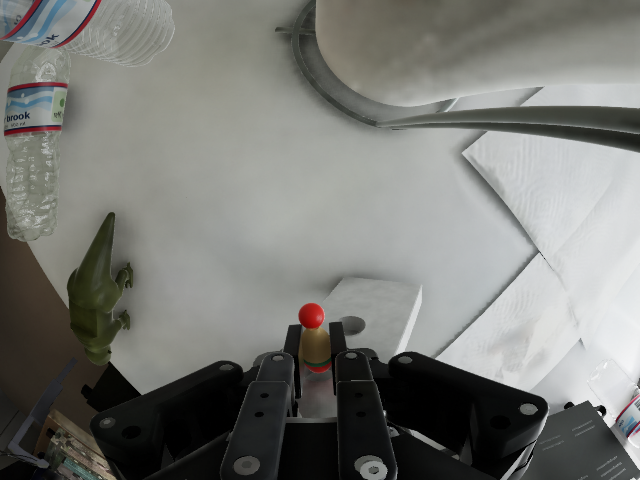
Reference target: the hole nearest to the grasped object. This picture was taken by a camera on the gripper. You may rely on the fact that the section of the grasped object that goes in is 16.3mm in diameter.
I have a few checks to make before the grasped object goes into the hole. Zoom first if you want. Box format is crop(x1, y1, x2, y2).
crop(240, 280, 410, 450)
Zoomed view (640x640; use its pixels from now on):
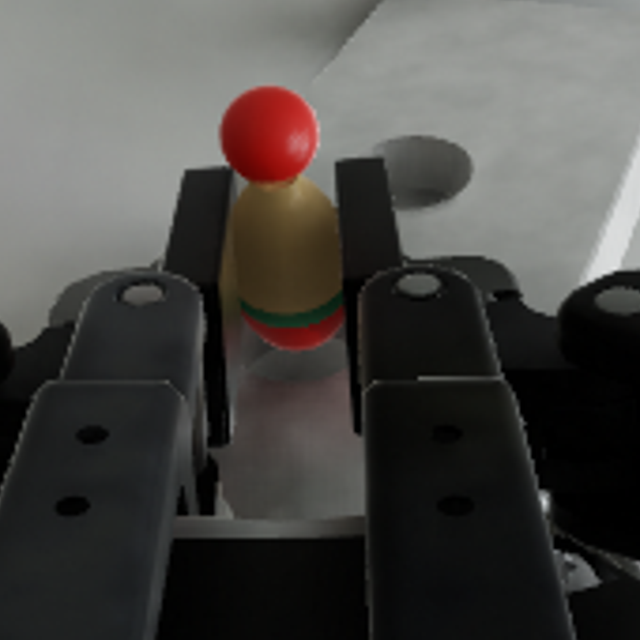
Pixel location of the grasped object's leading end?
(298,317)
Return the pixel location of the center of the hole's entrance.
(301,329)
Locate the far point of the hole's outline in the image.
(293,283)
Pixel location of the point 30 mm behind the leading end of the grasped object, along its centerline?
(273,165)
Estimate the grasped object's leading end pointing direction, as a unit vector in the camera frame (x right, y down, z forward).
[0.10, 0.87, 0.48]
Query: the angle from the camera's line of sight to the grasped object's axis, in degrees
38.3°
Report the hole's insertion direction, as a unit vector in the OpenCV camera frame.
[0.12, 0.93, 0.34]
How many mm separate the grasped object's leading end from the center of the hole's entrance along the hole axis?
5.7 mm
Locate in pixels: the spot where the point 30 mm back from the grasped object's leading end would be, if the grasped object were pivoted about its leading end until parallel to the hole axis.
(269,141)
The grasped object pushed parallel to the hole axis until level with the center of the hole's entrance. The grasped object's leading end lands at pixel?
(303,346)
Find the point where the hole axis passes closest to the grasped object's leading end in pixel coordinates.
(296,301)
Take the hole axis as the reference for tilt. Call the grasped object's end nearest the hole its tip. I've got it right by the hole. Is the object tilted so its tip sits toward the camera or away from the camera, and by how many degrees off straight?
Tip away from the camera, 9.0°
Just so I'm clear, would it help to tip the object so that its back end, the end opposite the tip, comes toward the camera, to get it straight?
No
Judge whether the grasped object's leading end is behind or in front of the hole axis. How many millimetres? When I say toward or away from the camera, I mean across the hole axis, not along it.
In front, 3.5 mm
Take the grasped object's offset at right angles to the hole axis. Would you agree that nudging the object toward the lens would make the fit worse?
Yes
